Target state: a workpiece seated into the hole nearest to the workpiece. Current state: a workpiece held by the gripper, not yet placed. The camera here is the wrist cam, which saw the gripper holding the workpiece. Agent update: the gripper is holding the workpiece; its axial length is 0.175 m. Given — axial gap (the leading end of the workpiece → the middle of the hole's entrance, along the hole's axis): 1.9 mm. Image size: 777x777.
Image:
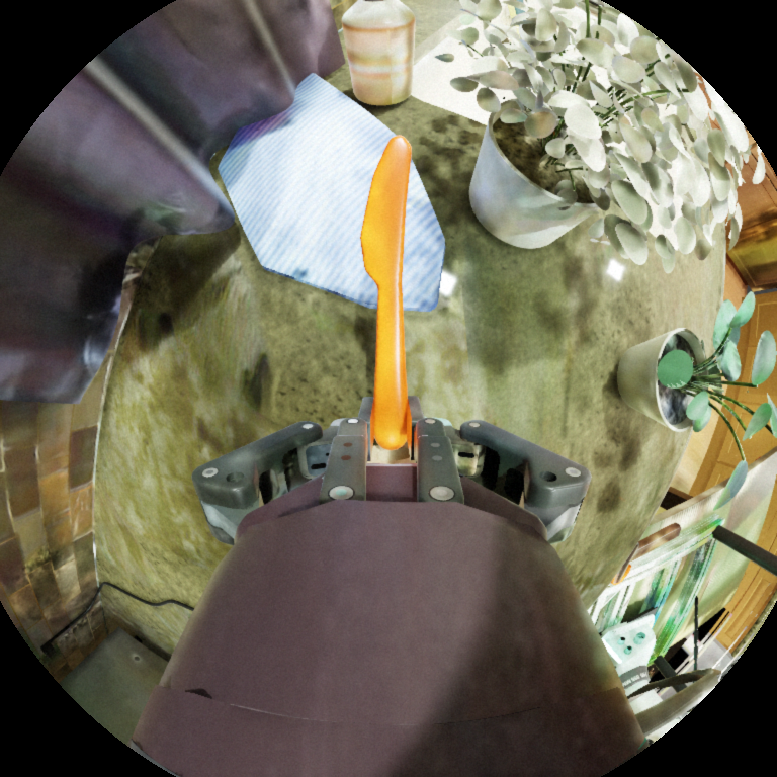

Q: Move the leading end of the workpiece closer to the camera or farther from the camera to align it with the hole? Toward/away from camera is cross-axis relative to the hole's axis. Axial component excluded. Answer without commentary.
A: closer
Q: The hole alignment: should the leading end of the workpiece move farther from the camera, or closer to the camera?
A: closer
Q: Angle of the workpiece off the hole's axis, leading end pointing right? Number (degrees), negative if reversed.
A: -5
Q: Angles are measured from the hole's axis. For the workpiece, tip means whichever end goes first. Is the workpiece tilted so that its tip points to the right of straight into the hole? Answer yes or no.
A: no
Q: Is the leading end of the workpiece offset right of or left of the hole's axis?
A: left
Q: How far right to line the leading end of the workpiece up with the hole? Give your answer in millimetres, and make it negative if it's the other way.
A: 1.4
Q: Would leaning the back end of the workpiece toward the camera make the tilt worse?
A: Yes
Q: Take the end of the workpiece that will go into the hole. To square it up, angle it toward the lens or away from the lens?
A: Toward the lens
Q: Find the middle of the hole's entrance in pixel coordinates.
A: (394, 454)
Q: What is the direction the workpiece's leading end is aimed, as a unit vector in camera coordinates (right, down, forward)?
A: [0.03, 0.92, 0.40]
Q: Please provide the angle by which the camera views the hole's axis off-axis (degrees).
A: 56°
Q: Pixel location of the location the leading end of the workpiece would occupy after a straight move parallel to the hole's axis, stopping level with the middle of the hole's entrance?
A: (391, 451)
